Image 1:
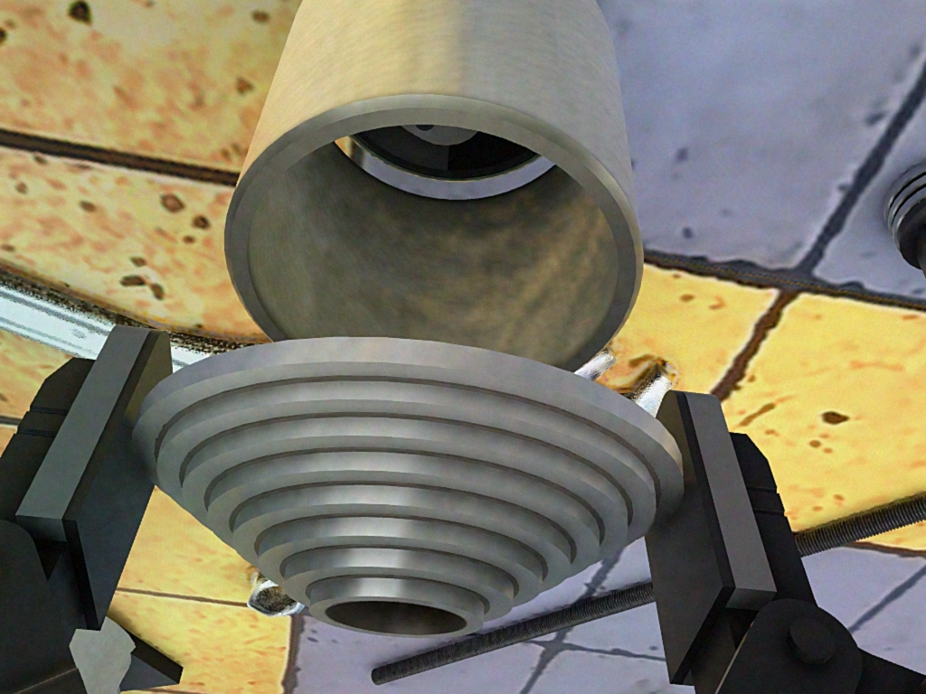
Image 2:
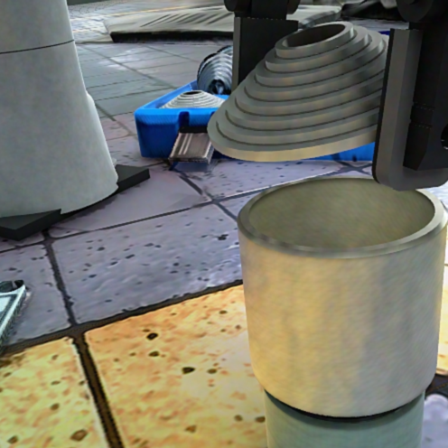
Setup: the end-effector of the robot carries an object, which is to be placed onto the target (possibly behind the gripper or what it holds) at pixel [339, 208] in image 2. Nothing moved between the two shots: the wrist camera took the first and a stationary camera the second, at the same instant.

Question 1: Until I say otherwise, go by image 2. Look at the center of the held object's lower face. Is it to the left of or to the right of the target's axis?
left
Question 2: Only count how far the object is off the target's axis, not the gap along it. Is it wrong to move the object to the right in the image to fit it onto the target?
No
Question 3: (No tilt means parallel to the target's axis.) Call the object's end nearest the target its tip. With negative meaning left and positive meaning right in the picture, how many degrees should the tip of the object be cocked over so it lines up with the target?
-10°
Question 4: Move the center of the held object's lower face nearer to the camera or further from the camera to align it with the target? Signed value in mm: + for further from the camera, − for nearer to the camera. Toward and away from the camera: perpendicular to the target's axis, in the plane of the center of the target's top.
1.7
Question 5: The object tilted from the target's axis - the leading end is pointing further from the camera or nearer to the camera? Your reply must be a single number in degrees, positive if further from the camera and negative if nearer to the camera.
8
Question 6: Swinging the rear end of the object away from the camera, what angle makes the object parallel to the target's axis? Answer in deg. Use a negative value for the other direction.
8
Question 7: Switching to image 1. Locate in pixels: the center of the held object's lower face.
[411, 468]
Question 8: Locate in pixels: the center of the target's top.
[433, 282]
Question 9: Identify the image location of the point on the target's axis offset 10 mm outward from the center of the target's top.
[428, 325]
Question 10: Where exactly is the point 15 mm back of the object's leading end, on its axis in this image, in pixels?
[400, 573]
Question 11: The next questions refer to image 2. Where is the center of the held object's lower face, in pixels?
[327, 104]
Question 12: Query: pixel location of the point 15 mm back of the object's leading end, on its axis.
[317, 55]
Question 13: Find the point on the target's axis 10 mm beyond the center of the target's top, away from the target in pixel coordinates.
[339, 179]
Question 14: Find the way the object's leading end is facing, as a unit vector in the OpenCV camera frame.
[0.27, 0.81, 0.53]
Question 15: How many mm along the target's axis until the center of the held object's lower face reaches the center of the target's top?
34.9 mm
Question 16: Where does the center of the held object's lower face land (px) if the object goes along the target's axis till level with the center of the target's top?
[330, 210]
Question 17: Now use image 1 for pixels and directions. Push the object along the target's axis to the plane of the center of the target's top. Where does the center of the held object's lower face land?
[428, 297]
